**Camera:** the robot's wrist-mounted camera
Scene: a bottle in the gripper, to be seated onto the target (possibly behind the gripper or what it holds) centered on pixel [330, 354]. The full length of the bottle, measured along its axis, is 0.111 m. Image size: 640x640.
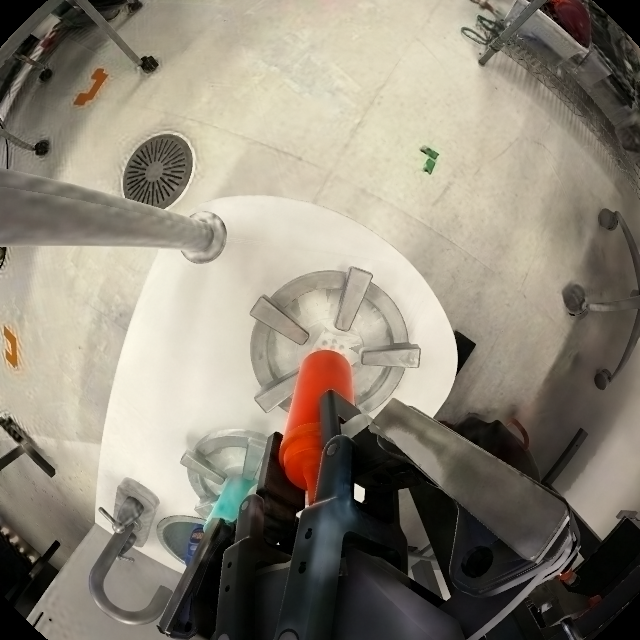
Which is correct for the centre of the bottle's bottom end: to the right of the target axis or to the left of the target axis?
Left

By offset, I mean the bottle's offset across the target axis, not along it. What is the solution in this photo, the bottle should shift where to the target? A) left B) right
B

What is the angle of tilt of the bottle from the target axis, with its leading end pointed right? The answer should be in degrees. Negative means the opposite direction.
3

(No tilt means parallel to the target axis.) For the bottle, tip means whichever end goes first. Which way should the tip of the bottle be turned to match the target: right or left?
Left

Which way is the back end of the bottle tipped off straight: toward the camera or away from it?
The back end is tipped away from the camera.

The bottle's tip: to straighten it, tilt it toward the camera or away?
Away, by 6°.

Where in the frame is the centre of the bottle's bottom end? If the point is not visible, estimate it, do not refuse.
[325, 373]

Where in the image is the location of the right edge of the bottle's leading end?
[351, 370]

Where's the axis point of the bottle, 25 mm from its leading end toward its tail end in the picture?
[324, 391]

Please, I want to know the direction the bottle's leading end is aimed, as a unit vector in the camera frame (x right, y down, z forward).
[0.03, -0.29, 0.96]

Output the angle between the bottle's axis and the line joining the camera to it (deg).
27

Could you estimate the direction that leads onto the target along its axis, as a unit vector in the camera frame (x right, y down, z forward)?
[-0.01, -0.18, 0.98]

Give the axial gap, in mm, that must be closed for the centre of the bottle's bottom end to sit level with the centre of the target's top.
Unclear from this far: about 31 to 55 mm. A closer look would settle it.

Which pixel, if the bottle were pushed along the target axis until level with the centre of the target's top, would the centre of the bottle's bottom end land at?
[324, 357]

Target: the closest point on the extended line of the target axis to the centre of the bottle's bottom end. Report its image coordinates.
[332, 369]
